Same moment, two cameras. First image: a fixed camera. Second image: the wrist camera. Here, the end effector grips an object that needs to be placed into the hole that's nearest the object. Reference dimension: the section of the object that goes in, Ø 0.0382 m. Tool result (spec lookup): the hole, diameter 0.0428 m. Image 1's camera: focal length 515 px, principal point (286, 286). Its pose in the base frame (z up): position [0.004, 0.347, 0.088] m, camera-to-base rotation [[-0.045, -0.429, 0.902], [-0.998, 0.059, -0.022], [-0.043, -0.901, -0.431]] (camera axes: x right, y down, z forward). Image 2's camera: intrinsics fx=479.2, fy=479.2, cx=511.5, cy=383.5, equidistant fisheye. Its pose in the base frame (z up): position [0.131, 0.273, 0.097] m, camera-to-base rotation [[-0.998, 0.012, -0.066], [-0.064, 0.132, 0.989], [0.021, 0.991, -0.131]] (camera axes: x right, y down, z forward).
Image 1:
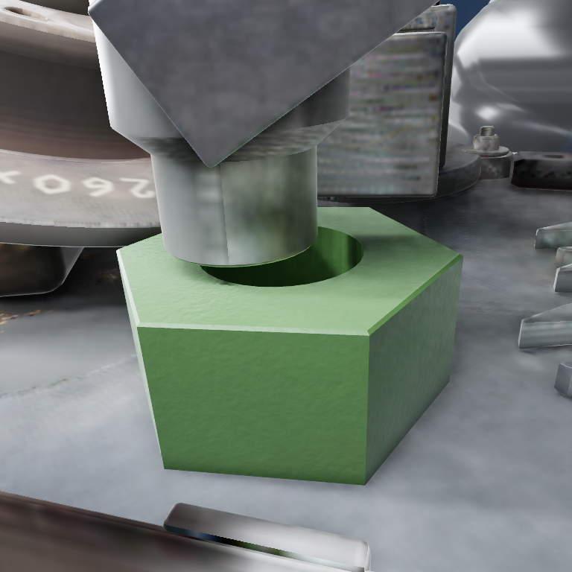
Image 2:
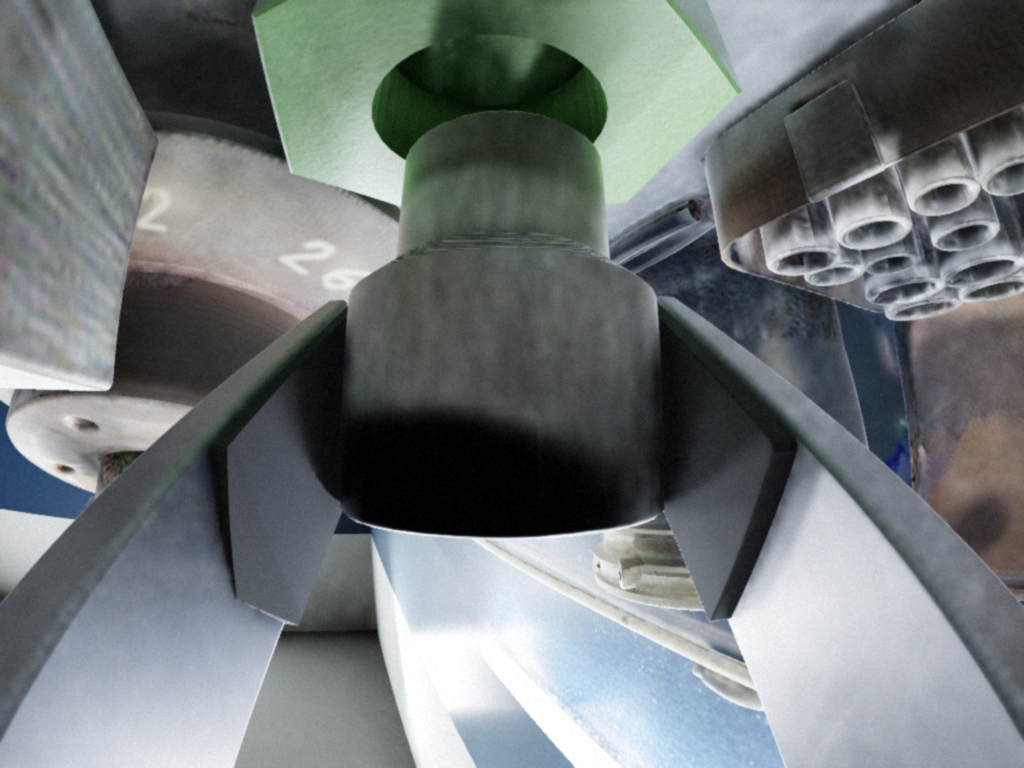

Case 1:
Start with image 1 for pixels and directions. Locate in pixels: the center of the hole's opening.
(280, 251)

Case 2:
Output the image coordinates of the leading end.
(241, 239)

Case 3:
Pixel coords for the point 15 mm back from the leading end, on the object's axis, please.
(237, 180)

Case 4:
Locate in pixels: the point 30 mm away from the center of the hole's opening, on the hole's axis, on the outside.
(274, 133)

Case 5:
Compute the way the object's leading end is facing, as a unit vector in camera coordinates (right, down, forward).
[0.04, 0.91, 0.41]

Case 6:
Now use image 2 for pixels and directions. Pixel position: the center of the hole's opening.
(489, 119)

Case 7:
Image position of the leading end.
(503, 169)

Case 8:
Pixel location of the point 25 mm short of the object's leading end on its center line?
(502, 287)

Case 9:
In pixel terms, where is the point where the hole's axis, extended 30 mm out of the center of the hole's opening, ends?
(490, 267)

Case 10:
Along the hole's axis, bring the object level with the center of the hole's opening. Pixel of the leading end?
(503, 149)

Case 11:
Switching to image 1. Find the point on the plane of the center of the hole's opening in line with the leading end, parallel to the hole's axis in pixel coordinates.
(243, 257)

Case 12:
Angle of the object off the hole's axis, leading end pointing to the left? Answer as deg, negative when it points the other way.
0

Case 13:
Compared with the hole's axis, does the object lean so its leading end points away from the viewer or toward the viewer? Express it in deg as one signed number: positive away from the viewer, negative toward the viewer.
-1

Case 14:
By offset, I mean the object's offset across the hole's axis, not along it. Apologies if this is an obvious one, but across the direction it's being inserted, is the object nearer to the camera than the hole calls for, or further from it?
nearer

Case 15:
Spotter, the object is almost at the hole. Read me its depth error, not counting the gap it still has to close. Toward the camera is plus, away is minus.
+2.7 mm

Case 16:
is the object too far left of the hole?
yes

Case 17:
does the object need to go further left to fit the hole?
no
